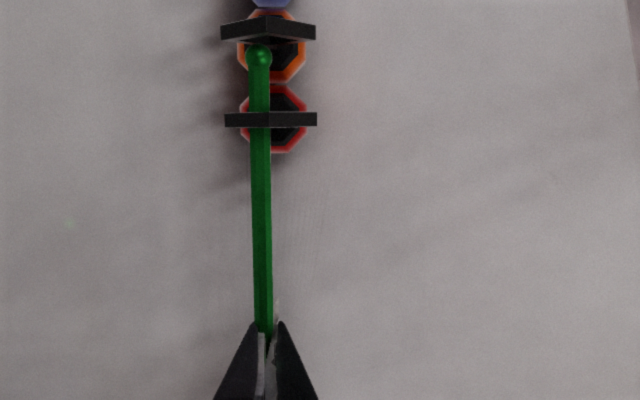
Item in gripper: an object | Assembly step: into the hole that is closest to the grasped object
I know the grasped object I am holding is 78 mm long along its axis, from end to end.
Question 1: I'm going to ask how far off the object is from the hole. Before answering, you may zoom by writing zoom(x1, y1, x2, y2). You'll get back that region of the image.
zoom(130, 0, 360, 230)
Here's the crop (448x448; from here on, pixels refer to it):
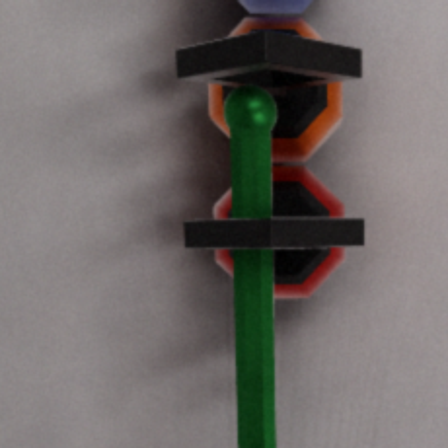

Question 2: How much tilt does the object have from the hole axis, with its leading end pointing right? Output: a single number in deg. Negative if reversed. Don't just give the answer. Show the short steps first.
Leading end at (249, 84)
30 mm back along its center line: (256, 381)
If it were straight, that would be at (260, 381)
The difference has a component of 4.1 px left
At about 9.56 px/mm, that's 4.1 / 9.56 = 0.4 mm
Its rear end leans asin(0.4 / 30) = 1° that way, so its leading end points right
So: 1

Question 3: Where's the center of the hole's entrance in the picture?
(270, 78)

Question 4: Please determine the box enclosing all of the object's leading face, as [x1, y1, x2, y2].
[225, 80, 274, 88]

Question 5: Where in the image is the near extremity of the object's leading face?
(249, 80)

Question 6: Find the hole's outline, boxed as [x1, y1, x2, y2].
[211, 68, 327, 87]

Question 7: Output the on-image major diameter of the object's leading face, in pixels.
49 px

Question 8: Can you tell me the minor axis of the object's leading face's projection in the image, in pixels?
7 px

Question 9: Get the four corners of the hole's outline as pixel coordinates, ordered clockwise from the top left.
(211, 78), (267, 68), (327, 78), (272, 87)

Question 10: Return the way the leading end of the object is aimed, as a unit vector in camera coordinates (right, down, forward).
[0.00, -0.99, -0.17]

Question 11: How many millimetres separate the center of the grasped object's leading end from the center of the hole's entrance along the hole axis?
1.1 mm

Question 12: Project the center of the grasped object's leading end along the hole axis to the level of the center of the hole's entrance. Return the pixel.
(249, 73)
